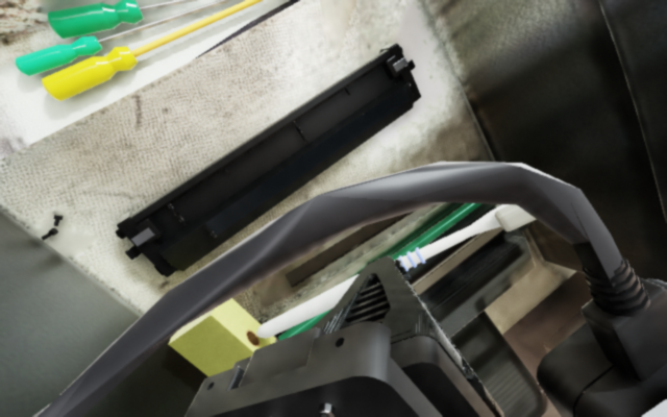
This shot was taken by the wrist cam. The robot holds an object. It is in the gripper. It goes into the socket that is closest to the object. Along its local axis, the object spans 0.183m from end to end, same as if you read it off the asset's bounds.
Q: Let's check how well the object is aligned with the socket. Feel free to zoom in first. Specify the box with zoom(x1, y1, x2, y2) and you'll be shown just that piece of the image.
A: zoom(210, 270, 320, 380)
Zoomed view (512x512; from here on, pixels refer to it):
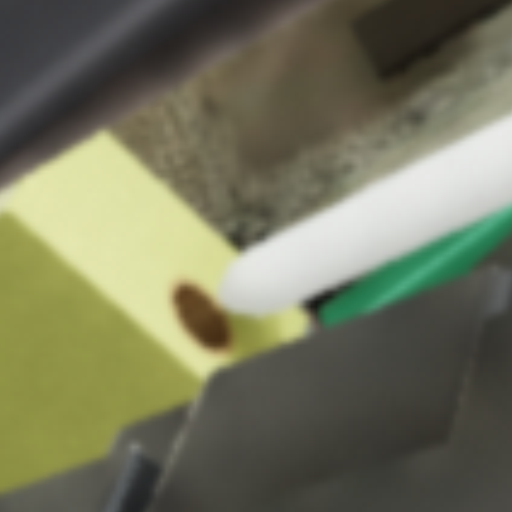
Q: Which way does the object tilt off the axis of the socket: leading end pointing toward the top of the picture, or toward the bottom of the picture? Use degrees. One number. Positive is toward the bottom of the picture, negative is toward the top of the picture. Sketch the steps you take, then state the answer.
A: Leading end at (226, 299)
30 mm back along its center line: (388, 220)
If it were straight, that would be at (380, 204)
The difference has a component of 17.6 px toward the bottom of the picture
At about 7.73 px/mm, that's 17.6 / 7.73 = 2.3 mm
Its rear end leans asin(2.3 / 30) = 4° that way, so its leading end points toward the top of the picture
Answer: -4
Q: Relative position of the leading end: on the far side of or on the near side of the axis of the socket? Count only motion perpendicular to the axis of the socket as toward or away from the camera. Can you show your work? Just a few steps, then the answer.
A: Leading end at (226, 299), socket at (201, 317)
Gap along the axis ≈ 6.9 mm
Pushed straight in, it lands at (193, 319)
Its miss has a component of 8.4 px to the near side
Scale that way ≈ 5.25 px/mm
Offset = 8.4 / 5.25 = 1.6 mm
Answer: near side
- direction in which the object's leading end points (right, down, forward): [-0.80, 0.49, 0.34]
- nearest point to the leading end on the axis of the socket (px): (234, 297)
